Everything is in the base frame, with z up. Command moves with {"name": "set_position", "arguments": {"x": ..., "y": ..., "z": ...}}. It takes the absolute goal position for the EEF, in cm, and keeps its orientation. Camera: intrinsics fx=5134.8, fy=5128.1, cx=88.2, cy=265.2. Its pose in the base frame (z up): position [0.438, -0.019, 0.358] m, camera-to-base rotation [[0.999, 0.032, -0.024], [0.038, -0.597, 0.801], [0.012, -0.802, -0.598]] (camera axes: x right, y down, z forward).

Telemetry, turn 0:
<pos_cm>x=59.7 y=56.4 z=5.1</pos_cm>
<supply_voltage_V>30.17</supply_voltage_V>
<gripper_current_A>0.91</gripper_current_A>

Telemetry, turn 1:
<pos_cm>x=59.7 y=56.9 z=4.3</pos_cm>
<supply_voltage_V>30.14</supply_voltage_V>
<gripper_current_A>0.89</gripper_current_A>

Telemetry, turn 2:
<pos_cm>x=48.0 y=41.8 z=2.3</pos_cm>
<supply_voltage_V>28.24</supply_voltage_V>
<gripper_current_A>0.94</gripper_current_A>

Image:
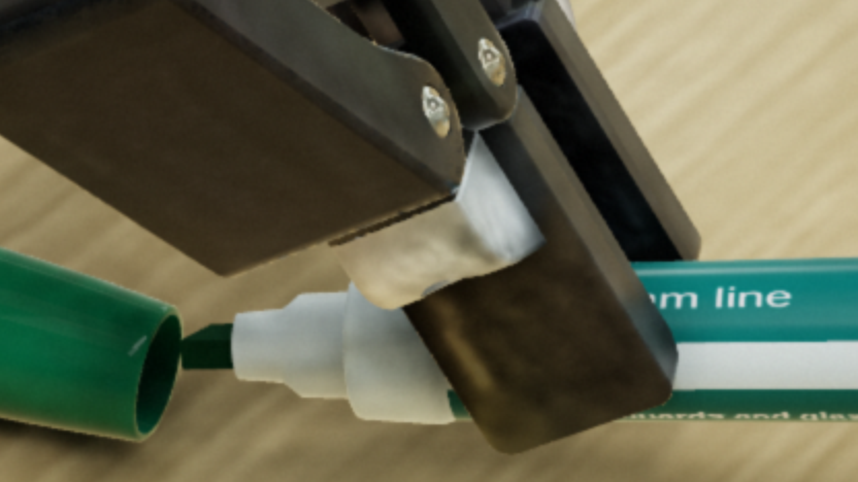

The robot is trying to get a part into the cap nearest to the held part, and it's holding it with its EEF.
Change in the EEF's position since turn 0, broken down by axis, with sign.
x=-11.7 y=-14.6 z=-2.8
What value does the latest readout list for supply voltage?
28.24 V
